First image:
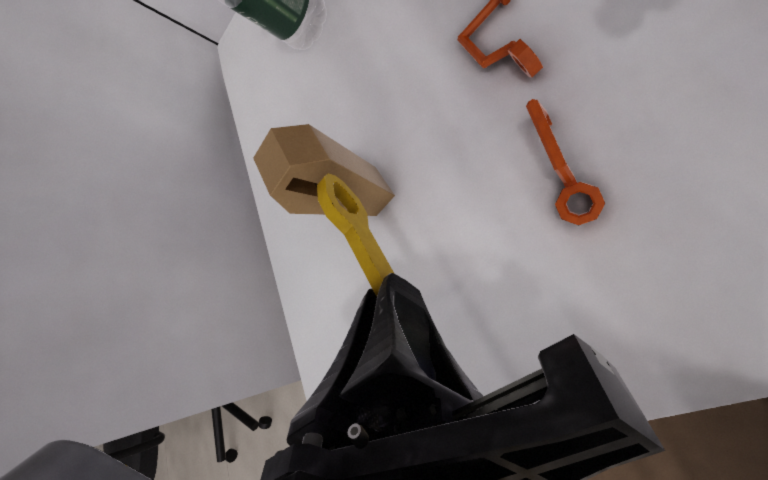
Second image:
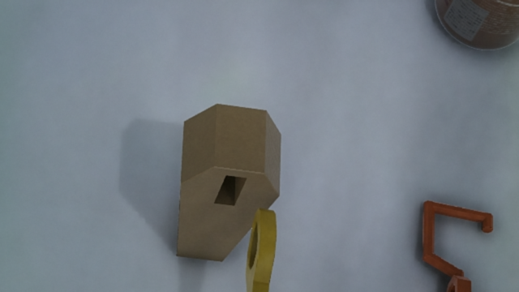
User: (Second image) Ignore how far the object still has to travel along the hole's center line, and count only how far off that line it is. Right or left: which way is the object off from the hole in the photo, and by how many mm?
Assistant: Right, 17.4 mm

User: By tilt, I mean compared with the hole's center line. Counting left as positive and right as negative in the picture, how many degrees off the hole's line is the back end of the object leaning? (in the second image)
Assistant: 3°

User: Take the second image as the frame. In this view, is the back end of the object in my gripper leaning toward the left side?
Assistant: Yes

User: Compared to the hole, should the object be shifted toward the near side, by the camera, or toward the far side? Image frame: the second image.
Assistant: Toward the near side, 2.0 mm.

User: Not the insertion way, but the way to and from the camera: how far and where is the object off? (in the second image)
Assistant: 2.0 mm too far from the camera

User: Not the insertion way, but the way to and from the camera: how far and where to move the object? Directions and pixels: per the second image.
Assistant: 2.0 mm closer to the camera
